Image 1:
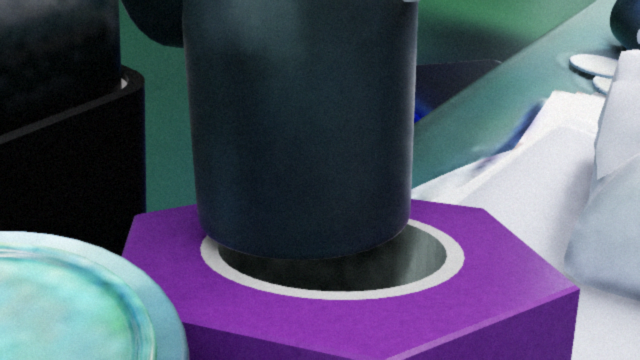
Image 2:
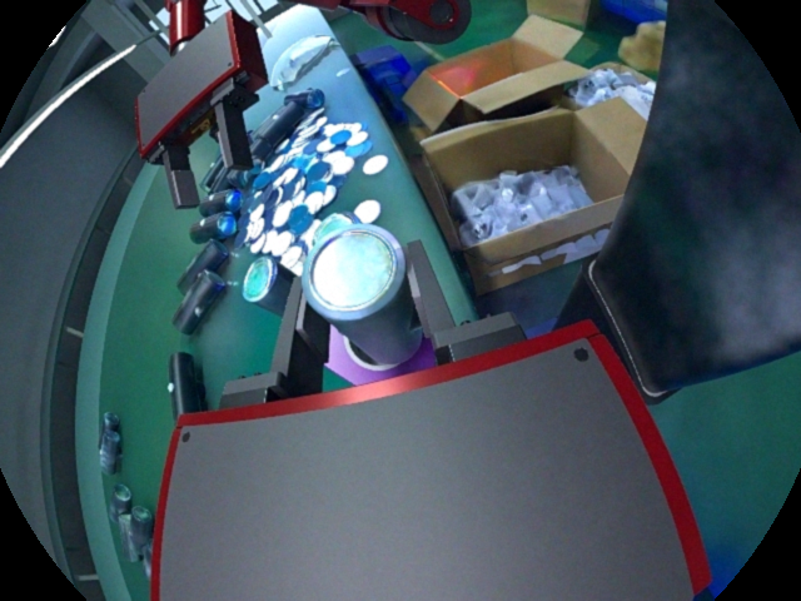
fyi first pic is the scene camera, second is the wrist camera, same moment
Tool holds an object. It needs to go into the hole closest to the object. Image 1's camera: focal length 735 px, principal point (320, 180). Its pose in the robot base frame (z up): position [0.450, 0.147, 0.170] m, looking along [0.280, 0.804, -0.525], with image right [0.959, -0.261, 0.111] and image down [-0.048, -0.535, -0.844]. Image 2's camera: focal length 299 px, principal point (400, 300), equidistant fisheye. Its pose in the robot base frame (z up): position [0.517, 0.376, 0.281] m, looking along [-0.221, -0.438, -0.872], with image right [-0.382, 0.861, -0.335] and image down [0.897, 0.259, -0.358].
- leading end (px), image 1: (304, 215)
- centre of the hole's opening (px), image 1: (332, 245)
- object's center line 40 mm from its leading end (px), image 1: (300, 37)
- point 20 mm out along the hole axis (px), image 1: (335, 155)
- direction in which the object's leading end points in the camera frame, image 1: [0.01, 0.93, 0.38]
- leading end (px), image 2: (391, 334)
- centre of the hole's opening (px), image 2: (378, 334)
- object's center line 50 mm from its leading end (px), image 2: (378, 313)
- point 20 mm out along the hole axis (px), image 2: (374, 330)
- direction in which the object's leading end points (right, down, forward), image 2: [0.13, 0.36, 0.92]
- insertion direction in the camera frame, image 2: [0.06, 0.26, 0.96]
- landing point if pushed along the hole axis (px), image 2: (391, 335)
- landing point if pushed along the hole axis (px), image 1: (304, 232)
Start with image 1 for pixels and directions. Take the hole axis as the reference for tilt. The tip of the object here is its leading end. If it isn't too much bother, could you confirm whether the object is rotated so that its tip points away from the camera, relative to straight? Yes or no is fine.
Yes
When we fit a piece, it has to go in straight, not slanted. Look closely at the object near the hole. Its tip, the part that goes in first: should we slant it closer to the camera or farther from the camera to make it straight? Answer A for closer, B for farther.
A
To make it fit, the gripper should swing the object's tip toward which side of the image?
Left
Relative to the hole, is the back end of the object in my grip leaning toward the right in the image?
No
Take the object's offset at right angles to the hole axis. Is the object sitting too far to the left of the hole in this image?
Yes
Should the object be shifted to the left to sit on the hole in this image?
No
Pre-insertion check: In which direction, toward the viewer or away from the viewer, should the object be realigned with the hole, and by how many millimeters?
Toward the viewer, 8.4 mm
